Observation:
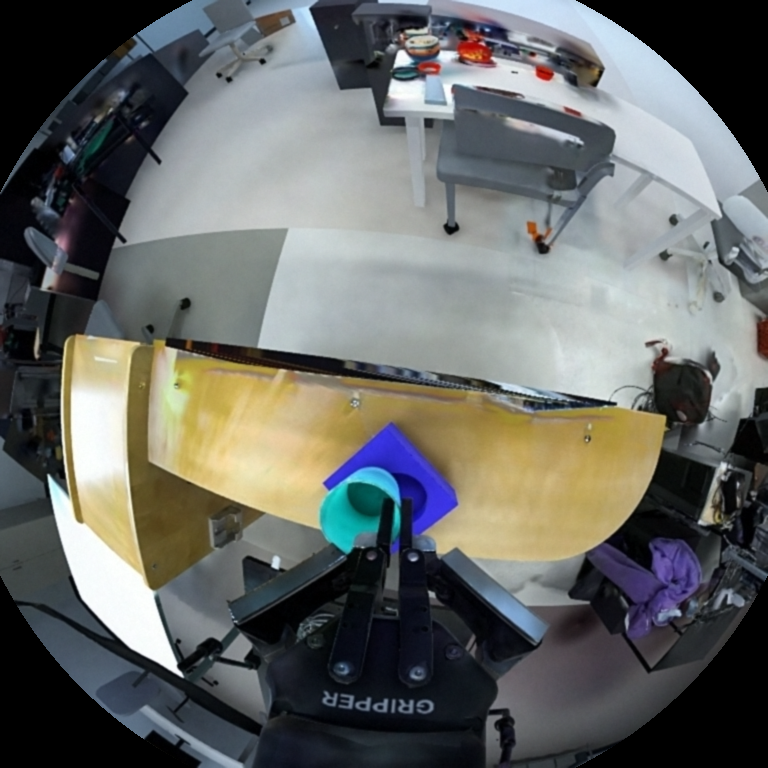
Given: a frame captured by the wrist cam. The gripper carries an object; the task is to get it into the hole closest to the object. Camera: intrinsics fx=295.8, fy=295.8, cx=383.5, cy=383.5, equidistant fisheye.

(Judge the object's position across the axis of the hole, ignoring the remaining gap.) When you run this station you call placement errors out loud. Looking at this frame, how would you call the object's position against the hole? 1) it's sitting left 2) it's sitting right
1

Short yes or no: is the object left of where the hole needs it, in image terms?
Yes

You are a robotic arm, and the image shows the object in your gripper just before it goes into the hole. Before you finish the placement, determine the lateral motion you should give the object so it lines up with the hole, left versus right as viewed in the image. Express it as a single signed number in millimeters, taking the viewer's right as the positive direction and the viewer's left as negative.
+21.1 mm

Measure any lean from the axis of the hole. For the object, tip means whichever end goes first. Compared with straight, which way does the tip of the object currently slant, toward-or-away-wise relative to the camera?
Away from the camera
